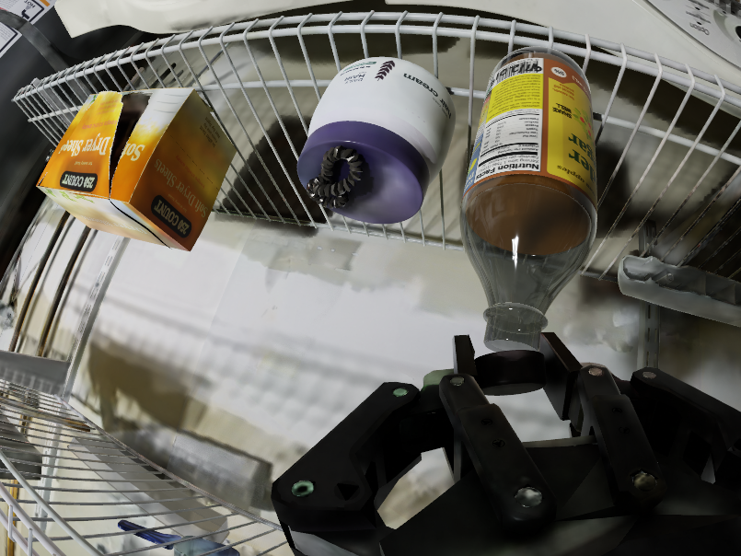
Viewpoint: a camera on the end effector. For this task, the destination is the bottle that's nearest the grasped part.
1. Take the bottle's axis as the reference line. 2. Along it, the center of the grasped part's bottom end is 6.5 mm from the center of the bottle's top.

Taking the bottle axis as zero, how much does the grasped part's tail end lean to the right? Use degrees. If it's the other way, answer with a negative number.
15
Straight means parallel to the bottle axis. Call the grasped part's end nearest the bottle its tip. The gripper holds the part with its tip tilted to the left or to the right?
The tip is tilted to the left.
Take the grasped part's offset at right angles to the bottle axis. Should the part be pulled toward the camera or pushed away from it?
pushed
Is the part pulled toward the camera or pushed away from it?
pulled
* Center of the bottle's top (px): (510,348)
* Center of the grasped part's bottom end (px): (508,359)
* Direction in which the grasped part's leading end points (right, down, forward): [-0.02, -0.91, 0.42]
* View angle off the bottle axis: 74°
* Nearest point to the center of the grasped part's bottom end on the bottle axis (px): (507,363)
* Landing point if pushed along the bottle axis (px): (510,345)
